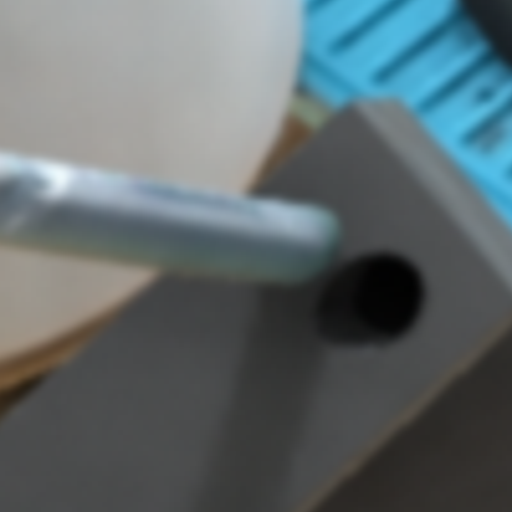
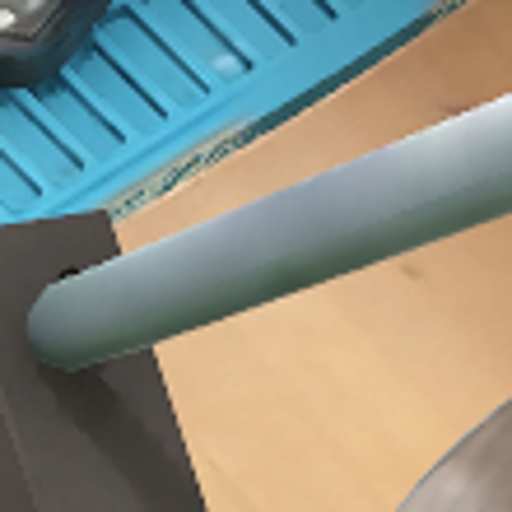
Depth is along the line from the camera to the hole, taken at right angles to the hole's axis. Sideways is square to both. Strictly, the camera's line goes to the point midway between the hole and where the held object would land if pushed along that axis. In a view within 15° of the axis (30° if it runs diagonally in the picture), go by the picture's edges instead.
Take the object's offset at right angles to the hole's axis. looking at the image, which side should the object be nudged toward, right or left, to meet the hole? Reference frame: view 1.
right
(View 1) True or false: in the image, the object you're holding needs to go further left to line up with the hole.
False
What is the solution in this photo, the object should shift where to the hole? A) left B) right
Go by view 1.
B
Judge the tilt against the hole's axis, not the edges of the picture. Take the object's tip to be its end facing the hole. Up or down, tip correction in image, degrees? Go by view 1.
Up 6°
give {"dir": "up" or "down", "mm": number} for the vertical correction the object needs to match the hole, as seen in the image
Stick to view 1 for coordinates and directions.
{"dir": "down", "mm": 3.6}
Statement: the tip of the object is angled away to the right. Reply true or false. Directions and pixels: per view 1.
true
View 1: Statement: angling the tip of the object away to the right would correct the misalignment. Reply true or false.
false
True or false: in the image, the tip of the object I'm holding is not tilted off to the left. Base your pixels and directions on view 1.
True
